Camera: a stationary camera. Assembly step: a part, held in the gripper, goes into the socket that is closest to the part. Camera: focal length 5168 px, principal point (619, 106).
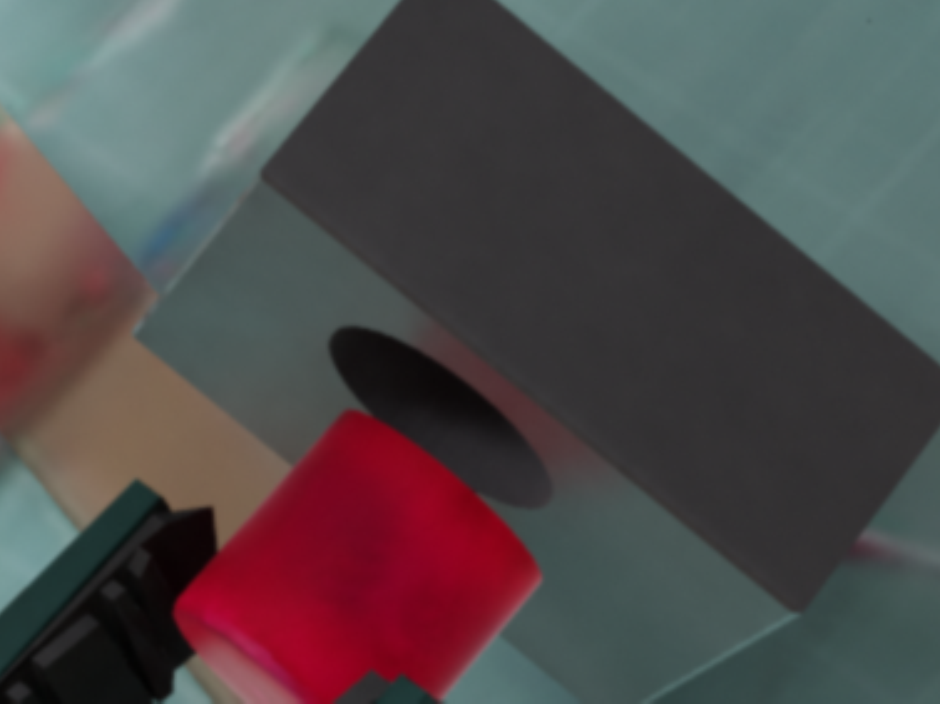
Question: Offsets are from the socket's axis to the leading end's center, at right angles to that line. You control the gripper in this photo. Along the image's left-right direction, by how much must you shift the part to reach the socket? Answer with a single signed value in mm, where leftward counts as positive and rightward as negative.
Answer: +5 mm

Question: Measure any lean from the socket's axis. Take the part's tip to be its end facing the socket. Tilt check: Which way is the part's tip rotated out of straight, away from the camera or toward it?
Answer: The tip is rotated 6° toward the camera.

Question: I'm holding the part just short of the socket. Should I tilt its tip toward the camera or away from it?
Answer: Away from the camera.

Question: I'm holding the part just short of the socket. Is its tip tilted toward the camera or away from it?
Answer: Toward the camera.

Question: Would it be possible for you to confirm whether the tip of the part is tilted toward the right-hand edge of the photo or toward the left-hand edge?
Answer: It is tilted toward the right-hand edge.

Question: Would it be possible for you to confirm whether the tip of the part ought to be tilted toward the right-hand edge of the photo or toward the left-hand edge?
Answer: It ought to be tilted toward the left-hand edge.

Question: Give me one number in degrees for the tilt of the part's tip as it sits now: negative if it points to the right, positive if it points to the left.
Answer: -3°

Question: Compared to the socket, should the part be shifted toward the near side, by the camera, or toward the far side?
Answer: Toward the far side, 4 mm.
